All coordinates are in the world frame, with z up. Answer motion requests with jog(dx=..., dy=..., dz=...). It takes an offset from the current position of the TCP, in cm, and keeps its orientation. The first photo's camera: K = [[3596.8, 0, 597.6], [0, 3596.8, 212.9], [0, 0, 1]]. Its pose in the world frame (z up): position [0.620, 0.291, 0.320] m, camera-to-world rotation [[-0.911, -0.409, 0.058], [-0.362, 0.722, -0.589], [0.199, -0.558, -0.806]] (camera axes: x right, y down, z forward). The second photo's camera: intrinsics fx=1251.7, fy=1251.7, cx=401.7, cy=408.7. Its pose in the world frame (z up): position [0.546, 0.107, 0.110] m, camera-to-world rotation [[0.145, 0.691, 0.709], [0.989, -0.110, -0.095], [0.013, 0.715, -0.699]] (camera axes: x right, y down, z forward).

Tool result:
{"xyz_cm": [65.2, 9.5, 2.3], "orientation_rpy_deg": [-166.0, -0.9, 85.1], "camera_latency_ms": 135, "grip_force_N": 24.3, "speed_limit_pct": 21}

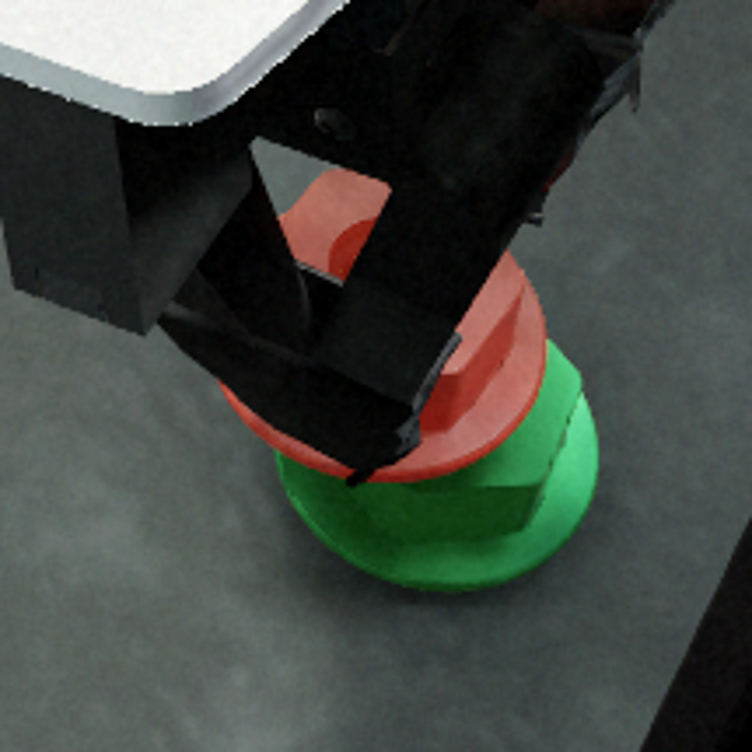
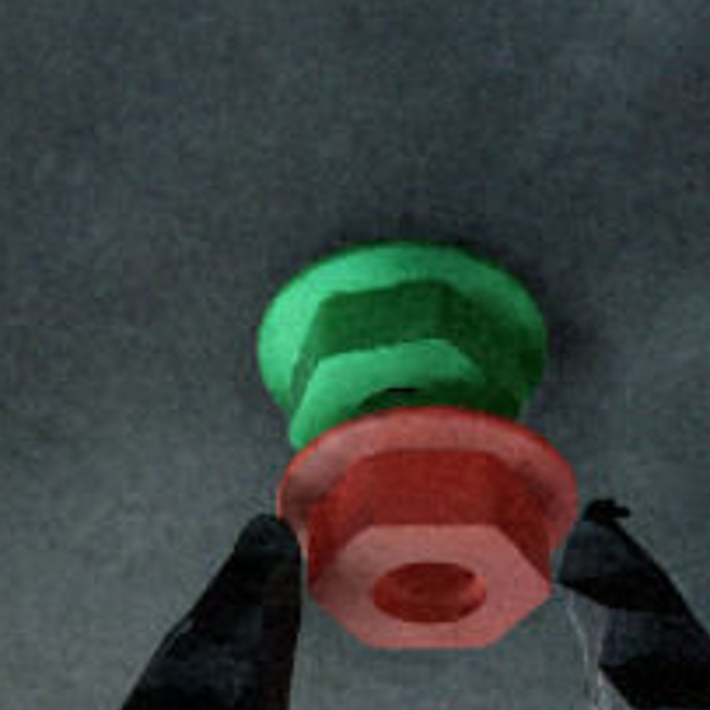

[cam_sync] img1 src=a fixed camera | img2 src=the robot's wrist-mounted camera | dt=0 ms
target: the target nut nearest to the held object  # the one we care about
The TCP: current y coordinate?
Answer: 9.5
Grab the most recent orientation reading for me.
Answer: [-166.0, -0.9, 85.1]
